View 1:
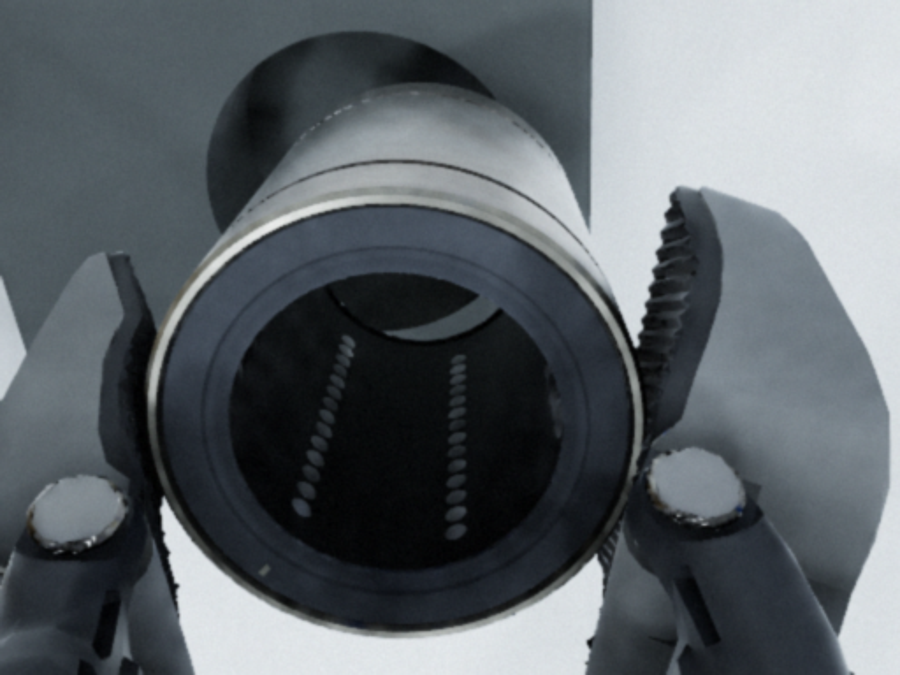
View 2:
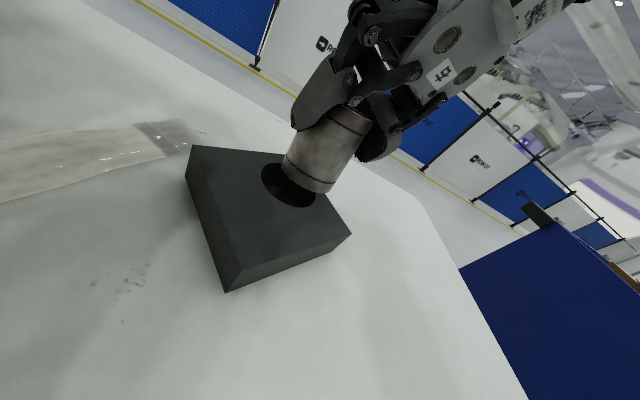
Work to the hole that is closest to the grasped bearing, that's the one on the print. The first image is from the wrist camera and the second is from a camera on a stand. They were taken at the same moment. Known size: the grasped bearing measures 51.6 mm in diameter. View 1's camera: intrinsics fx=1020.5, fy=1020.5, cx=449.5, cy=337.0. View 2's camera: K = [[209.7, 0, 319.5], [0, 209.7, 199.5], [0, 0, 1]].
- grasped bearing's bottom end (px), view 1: [421, 240]
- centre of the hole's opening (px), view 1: [366, 193]
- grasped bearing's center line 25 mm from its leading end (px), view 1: [414, 290]
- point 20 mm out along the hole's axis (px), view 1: [351, 244]
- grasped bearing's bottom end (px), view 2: [306, 176]
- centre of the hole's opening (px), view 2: [290, 183]
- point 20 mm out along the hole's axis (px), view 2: [300, 168]
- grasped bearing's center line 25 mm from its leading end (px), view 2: [319, 153]
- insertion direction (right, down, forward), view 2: [-0.53, 0.63, 0.56]
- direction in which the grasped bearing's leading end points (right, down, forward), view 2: [-0.48, 0.76, 0.45]
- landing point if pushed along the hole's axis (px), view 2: [299, 185]
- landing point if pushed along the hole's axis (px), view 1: [427, 206]

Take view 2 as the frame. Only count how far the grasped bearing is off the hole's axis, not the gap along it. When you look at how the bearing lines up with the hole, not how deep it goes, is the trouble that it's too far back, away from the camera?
Yes

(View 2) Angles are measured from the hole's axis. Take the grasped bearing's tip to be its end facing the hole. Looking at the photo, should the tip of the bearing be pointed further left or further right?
It should be pointed further left.

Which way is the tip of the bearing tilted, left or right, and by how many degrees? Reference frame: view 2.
Right, 6 degrees

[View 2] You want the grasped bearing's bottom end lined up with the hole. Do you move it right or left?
left

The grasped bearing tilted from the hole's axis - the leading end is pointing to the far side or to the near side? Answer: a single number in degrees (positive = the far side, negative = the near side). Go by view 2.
-8

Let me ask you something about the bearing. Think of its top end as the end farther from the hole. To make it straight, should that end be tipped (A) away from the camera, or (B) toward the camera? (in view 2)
B

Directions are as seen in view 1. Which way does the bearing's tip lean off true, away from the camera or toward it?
Away

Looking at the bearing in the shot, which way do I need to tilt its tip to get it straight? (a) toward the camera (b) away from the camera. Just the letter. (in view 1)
a
